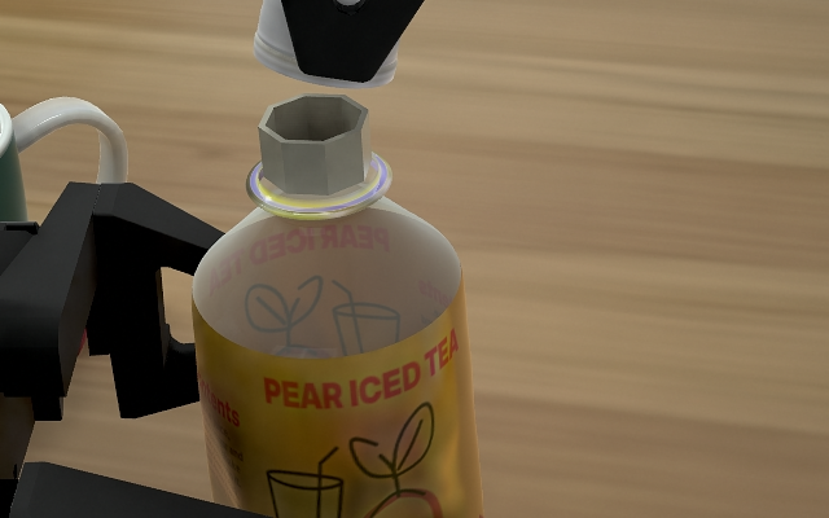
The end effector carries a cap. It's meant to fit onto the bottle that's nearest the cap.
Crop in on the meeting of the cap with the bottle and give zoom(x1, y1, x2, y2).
zoom(200, 0, 450, 250)
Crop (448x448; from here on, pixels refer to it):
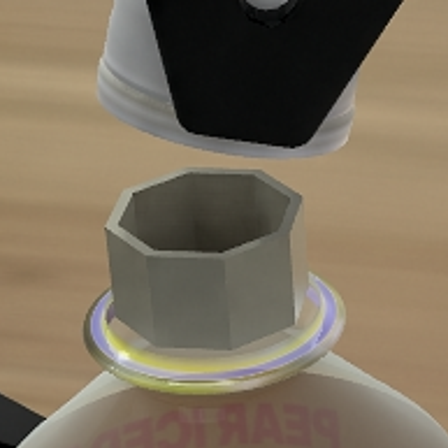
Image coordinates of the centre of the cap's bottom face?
(223, 112)
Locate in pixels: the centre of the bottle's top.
(204, 211)
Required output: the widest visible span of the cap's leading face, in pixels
257
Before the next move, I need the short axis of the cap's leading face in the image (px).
78
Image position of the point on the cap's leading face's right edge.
(348, 132)
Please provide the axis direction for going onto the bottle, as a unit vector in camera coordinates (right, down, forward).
[0.04, 0.83, 0.55]
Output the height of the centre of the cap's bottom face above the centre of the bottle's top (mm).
13.1
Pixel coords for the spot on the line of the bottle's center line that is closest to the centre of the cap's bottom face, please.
(196, 112)
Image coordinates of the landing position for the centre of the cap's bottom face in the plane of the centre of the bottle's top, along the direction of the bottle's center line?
(231, 211)
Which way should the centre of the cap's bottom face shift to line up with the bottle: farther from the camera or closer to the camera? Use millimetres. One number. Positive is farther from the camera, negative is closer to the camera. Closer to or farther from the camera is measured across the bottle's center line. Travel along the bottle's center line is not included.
0.5
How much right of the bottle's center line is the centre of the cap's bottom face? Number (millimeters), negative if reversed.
3.1
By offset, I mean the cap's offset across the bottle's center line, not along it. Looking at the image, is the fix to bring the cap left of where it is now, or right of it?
The fix is to bring it left.
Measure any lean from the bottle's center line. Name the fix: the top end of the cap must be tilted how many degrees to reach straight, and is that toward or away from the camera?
7.7 degrees toward the camera
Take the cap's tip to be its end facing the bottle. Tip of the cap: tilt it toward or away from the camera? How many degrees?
Away, 7.7°
